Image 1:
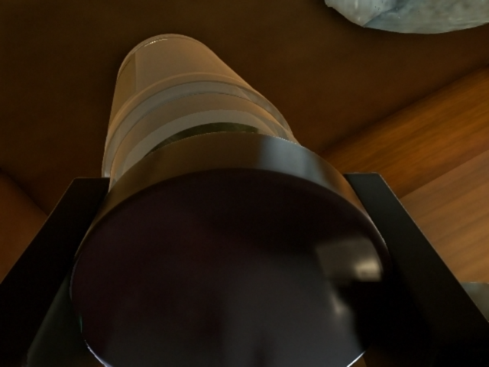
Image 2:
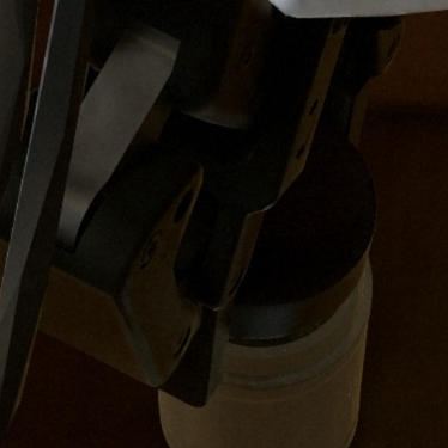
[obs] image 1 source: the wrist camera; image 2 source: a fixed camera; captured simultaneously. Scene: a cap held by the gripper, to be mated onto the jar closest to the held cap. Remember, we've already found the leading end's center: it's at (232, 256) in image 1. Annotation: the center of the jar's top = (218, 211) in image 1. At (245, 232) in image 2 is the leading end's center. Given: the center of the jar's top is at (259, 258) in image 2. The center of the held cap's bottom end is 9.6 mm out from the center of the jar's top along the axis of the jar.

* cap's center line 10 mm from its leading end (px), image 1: (234, 303)
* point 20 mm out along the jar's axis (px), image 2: (258, 216)
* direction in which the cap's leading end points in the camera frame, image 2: [-0.14, 0.52, 0.84]
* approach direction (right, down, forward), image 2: [-0.03, 0.35, 0.94]
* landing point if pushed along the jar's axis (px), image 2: (245, 252)
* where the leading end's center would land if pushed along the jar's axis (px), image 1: (220, 223)

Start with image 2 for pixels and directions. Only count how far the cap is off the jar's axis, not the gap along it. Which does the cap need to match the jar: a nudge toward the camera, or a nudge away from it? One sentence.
It needs a nudge toward the camera.

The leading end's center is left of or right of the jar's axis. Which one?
left

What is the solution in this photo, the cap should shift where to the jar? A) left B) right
B

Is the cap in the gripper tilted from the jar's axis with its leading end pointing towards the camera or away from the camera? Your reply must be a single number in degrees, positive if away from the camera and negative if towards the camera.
-11

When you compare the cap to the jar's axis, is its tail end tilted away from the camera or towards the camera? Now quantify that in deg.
away, 11 deg

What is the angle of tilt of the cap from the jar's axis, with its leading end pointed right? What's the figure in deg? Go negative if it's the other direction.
-7

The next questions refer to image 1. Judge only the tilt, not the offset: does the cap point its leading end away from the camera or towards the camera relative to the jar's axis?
away

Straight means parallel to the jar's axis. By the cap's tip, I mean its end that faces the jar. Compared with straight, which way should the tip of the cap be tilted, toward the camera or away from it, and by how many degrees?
Toward the camera, 4°

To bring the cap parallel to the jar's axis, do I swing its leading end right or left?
left

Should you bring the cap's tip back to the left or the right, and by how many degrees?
The left, 12°
